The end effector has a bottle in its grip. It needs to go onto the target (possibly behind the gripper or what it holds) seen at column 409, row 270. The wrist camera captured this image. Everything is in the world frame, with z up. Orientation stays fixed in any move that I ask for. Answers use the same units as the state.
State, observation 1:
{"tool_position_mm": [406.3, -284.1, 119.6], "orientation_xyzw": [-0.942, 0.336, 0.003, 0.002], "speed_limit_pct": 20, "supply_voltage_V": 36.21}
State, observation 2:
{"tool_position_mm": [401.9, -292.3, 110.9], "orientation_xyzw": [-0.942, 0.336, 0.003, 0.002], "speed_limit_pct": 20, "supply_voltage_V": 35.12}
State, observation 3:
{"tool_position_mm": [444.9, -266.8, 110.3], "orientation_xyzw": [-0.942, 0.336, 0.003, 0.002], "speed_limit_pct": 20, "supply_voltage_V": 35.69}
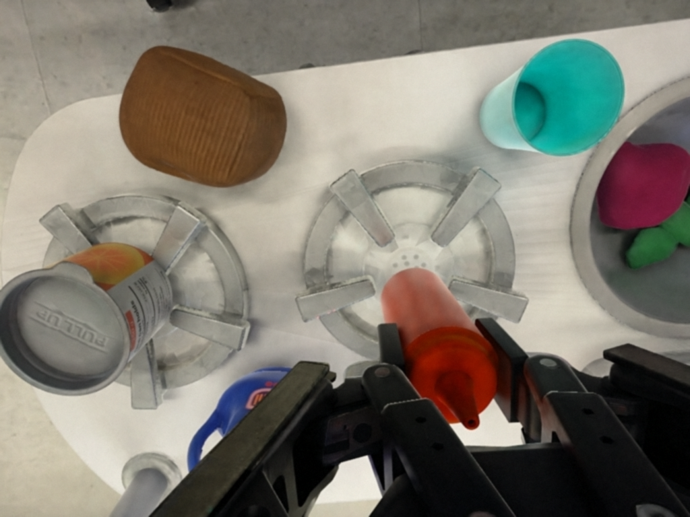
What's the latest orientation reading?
[-0.942, 0.336, 0.003, 0.002]
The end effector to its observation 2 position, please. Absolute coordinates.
[401.9, -292.3, 110.9]
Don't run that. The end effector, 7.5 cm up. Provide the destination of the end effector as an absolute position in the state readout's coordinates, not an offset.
[444.9, -266.8, 185.3]
